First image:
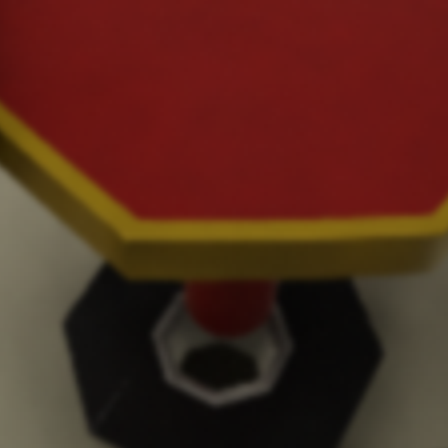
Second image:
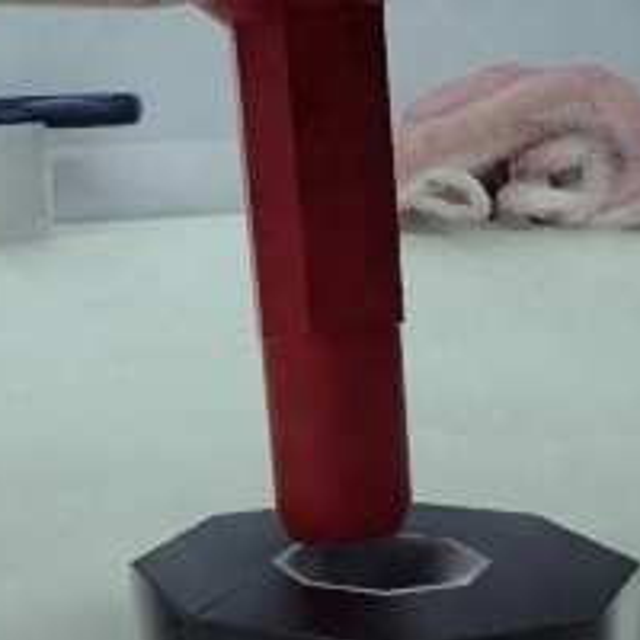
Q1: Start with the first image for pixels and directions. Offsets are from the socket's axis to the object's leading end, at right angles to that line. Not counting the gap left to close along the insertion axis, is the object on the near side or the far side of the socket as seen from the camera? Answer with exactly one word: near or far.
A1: far
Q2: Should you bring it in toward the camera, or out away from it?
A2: In toward the camera
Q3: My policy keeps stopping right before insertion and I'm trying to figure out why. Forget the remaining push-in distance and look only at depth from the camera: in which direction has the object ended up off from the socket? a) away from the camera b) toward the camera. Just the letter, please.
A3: a
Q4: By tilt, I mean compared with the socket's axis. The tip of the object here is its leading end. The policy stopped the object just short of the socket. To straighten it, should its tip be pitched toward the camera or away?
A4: Its tip should be pitched away from the camera.
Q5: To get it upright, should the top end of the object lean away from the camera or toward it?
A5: toward
